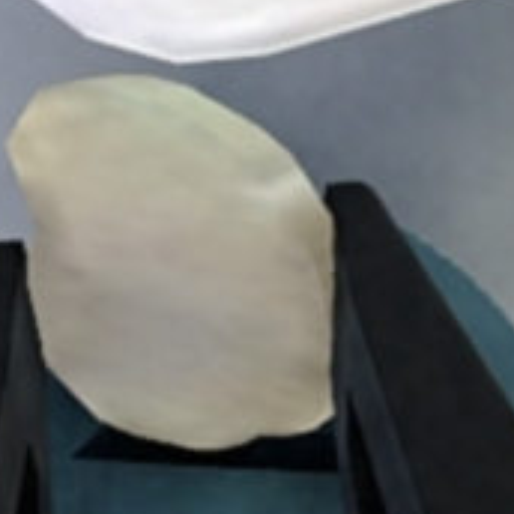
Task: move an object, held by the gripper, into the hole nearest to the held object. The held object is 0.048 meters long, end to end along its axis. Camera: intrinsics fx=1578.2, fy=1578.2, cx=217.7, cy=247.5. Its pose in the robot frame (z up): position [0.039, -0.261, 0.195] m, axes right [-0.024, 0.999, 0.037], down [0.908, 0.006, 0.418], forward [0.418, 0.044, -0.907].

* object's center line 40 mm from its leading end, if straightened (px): (192, 146)
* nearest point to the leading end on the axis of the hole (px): (225, 440)
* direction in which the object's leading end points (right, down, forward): [0.15, 0.58, 0.80]
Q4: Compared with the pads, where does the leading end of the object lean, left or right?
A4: right
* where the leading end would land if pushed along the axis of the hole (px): (226, 447)
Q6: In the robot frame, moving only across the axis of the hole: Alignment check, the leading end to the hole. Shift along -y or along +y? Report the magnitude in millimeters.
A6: 0.0 mm
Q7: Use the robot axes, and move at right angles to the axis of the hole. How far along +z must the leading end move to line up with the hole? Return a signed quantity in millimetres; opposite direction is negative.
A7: 0.0
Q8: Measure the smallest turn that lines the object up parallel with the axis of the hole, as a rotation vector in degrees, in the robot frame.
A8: [-3, 0, -5]
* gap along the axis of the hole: 1.3 mm
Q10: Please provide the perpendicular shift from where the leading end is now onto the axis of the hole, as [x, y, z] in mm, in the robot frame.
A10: [0.0, 0.0, 0.0]
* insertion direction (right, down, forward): [0.06, 0.59, 0.81]
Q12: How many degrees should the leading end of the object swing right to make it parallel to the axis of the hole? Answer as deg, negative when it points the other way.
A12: -5
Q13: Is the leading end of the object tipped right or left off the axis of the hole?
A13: right
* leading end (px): (225, 440)
